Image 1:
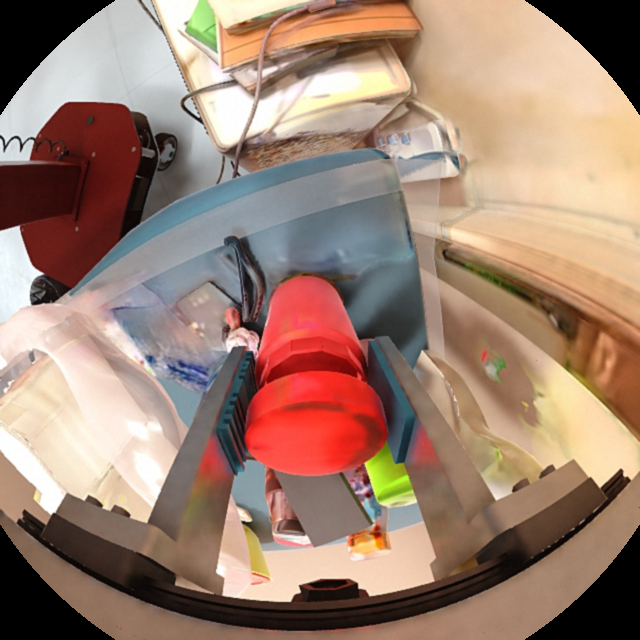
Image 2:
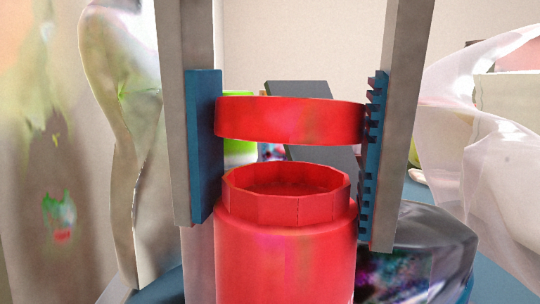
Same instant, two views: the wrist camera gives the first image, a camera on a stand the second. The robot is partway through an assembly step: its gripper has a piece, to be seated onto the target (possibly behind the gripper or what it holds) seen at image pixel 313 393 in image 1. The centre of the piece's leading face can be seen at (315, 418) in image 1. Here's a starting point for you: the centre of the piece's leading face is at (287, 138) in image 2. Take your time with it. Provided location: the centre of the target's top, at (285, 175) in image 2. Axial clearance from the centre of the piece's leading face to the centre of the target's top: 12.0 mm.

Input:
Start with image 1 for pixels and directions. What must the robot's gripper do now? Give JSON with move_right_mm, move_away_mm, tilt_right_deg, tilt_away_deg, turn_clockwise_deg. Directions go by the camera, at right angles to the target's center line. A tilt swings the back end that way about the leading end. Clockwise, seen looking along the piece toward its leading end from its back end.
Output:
{"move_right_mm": 0.2, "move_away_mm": -1.7, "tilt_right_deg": 1, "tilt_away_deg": -6, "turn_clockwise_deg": 0}
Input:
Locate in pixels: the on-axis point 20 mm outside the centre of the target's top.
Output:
(317, 432)
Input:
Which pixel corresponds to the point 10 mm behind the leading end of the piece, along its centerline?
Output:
(316, 442)
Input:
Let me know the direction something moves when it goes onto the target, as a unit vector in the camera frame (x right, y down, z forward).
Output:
[-0.08, -0.42, 0.91]
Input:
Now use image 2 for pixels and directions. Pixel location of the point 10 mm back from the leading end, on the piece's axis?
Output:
(289, 107)
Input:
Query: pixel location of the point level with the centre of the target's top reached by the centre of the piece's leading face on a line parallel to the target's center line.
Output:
(287, 174)
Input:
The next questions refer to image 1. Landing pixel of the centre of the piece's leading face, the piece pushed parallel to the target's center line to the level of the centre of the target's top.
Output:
(313, 396)
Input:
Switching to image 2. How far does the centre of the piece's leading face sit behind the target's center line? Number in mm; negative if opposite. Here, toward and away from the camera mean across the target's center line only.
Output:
2
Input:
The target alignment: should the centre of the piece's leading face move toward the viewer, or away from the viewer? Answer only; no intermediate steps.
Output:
Toward
